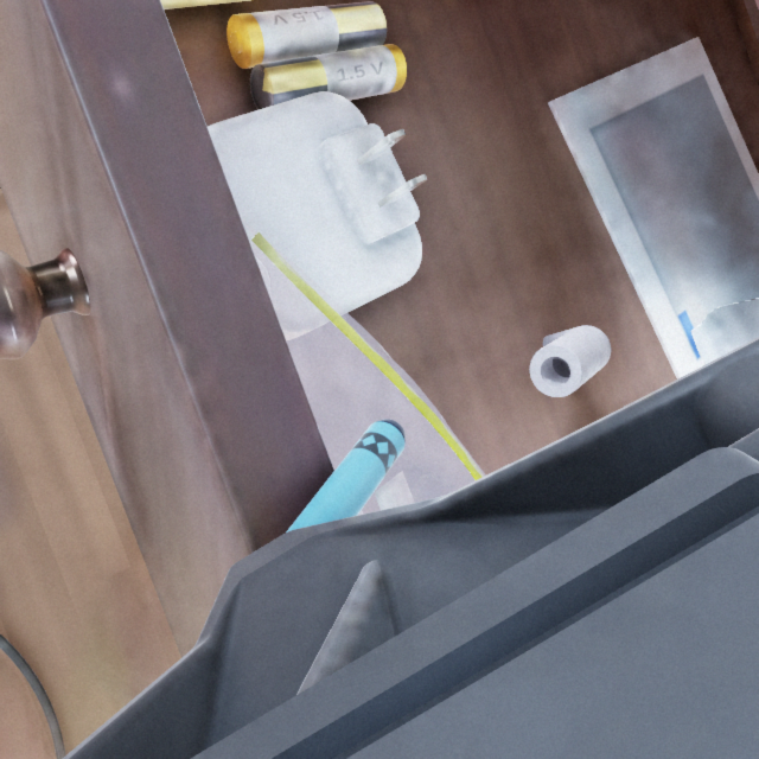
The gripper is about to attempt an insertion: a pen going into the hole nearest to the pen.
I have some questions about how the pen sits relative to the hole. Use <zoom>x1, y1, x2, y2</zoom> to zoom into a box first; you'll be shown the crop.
<zoom>260, 250, 670, 660</zoom>
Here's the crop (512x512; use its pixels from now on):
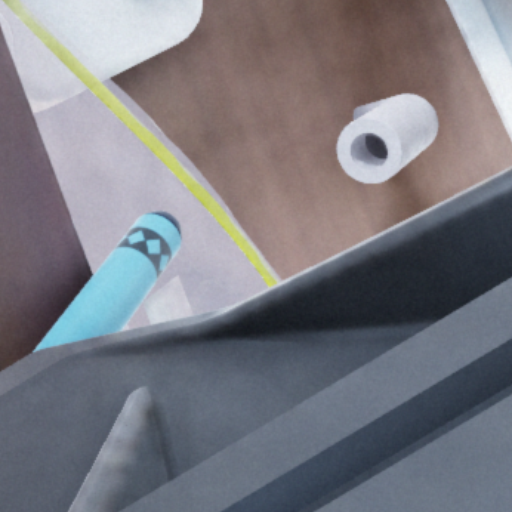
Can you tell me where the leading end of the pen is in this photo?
(165, 223)
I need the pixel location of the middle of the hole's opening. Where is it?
(368, 151)
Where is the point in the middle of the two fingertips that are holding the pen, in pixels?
(28, 403)
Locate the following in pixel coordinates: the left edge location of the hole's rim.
(350, 149)
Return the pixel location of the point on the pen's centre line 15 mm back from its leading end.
(121, 282)
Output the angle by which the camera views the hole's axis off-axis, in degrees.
21
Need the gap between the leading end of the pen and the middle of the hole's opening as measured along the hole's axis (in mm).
88.6
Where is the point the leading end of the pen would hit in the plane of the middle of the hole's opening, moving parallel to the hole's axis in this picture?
(346, 119)
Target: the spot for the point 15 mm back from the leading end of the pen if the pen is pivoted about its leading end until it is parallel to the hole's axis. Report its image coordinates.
(115, 252)
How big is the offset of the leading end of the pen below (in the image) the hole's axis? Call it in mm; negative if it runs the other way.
-7.1
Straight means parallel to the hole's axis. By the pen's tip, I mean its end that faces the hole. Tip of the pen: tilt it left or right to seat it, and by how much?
Right by 2°
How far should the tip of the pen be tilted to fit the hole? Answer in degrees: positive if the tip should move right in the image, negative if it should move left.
+2°
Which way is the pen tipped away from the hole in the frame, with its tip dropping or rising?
rising
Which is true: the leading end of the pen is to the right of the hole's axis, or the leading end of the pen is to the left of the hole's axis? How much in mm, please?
5.8 mm left
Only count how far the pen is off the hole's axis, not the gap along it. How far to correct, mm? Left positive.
-5.8 mm
